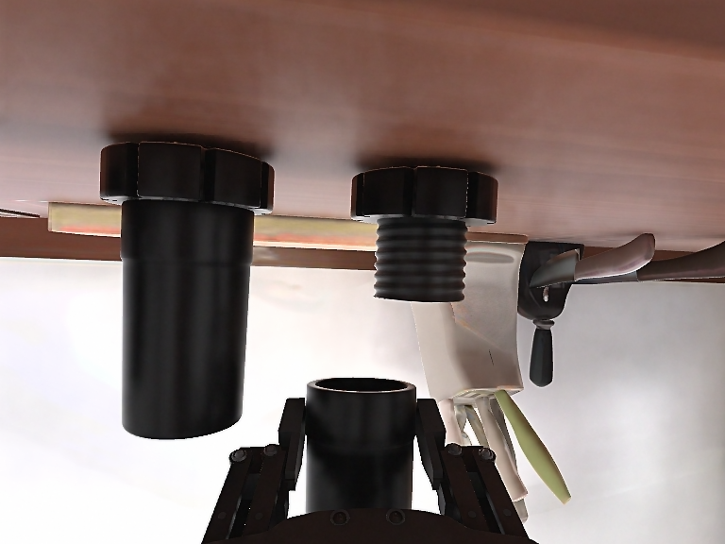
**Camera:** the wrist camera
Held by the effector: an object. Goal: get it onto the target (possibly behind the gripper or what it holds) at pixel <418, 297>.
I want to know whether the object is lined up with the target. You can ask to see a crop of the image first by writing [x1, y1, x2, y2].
[220, 204, 560, 544]
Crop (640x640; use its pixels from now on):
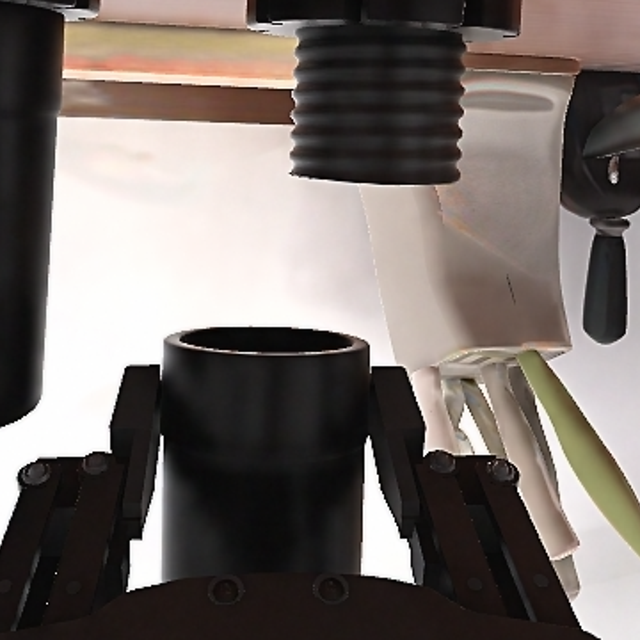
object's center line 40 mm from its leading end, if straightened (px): (258, 526)
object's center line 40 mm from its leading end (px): (261, 537)
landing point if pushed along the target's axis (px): (273, 172)
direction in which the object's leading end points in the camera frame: [0.02, -0.99, 0.10]

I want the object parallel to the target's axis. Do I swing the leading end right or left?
right
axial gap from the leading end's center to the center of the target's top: 35 mm
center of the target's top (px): (373, 176)

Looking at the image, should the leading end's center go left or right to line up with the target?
right

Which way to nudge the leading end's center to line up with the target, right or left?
right

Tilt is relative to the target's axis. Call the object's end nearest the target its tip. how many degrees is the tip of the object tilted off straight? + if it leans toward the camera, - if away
-7.7°

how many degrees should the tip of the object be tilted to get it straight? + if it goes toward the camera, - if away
+7.7°

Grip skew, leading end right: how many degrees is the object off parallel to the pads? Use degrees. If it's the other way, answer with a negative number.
-0.3
